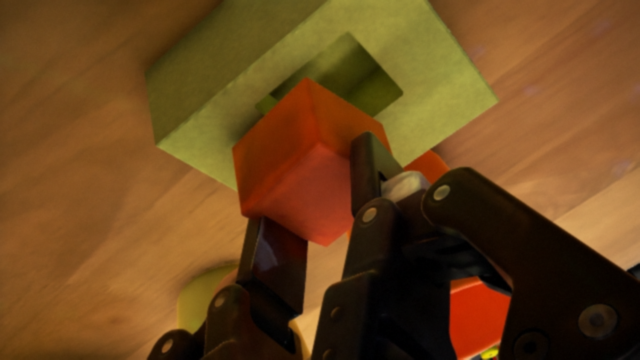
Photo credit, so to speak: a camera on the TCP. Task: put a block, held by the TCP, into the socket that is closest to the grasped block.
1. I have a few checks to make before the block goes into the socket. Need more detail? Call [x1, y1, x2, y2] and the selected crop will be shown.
[170, 0, 490, 320]
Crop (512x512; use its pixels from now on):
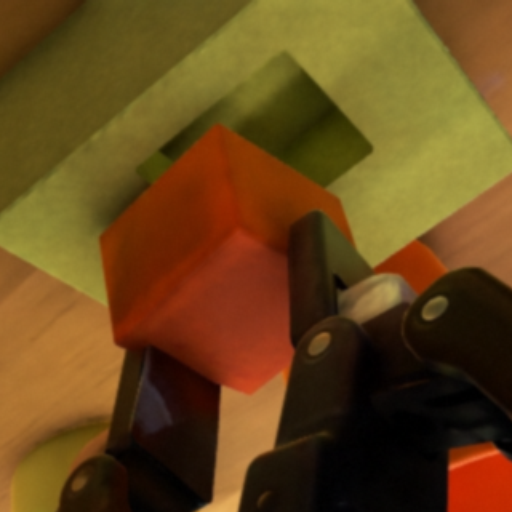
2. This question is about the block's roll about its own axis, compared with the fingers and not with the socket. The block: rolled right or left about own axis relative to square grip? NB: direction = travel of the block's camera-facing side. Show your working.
Across its leading end, its midline runs from (163, 267) to (284, 160)
Square in the fingers, that would run from (152, 261) to (294, 167)
So it's rolled about 10° left
=> Left
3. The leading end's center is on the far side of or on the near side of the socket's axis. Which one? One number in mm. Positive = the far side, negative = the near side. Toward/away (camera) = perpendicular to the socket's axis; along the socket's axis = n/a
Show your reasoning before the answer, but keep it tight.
Leading end at (221, 216), socket at (260, 159)
Gap along the axis ≈ 5.1 mm
Pushed straight in, it lands at (214, 199)
Its miss has a component of 19.2 px to the far side
Scale that way ≈ 3.4 px/mm
Offset = 19.2 / 3.4 = 5.6 mm
=> 5.6
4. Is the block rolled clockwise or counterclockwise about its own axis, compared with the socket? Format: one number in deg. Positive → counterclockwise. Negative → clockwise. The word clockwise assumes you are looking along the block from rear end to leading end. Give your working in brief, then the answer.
Across its leading end, its midline runs from (163, 267) to (284, 160)
Matched to the socket, that would run from (152, 261) to (294, 167)
So it's rolled about 10° counterclockwise
=> 10
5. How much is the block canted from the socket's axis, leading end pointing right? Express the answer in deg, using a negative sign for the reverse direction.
6
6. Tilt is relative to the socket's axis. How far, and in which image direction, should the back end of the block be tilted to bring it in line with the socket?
6° to the right
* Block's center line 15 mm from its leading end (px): (233, 271)
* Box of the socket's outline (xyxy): [131, 47, 379, 250]
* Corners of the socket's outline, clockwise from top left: (131, 170), (283, 47), (379, 148), (241, 250)
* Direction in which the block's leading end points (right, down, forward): [-0.18, -0.77, 0.62]
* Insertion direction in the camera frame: [-0.28, -0.73, 0.62]
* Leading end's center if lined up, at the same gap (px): (267, 175)
